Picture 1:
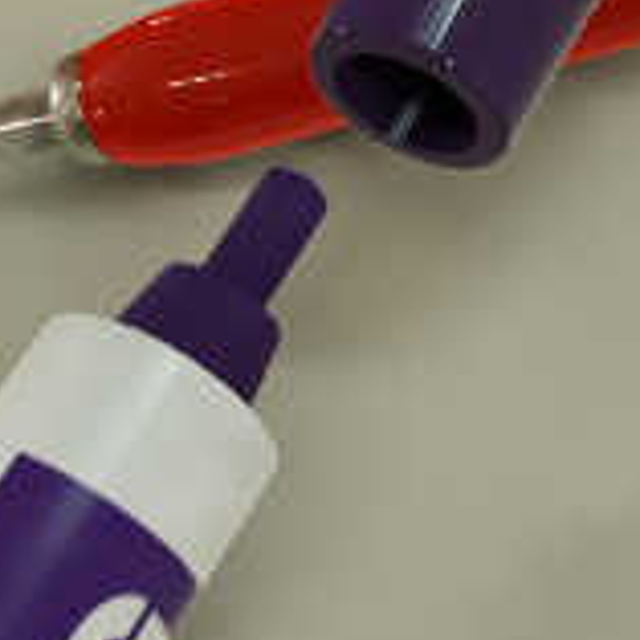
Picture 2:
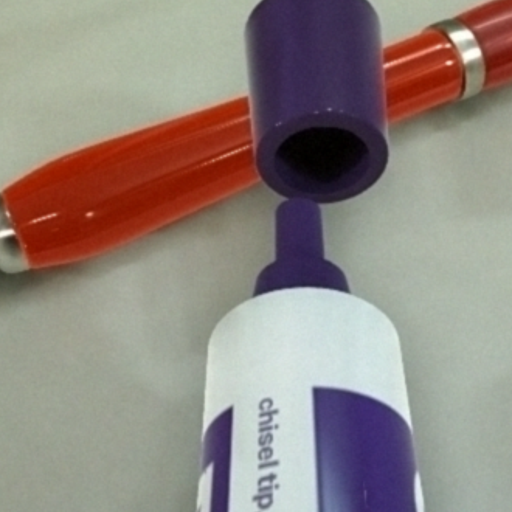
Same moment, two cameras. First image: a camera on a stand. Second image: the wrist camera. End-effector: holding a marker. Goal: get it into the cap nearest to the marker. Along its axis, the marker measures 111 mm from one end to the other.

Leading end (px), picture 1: (310, 170)
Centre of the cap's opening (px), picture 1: (405, 105)
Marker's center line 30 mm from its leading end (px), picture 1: (67, 539)
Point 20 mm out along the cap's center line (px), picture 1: (275, 345)
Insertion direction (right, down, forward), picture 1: [0.44, -0.82, 0.36]
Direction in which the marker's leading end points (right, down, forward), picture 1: [0.47, -0.77, 0.43]
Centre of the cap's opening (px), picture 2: (321, 161)
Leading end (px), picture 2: (297, 201)
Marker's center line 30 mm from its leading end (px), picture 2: (308, 463)
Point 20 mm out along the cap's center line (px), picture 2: (333, 308)
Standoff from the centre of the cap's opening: 8 mm
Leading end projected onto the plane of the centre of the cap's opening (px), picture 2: (295, 150)
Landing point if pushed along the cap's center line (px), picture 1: (359, 81)

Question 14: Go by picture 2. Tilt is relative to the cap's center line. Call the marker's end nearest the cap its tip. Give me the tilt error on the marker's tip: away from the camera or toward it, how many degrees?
Away from the camera, 6°

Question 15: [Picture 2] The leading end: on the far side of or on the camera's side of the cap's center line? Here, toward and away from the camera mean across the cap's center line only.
Camera's side

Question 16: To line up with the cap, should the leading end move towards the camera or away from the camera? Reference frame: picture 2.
Away

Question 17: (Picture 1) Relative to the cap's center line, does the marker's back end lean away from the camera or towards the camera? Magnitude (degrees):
Towards, 4°
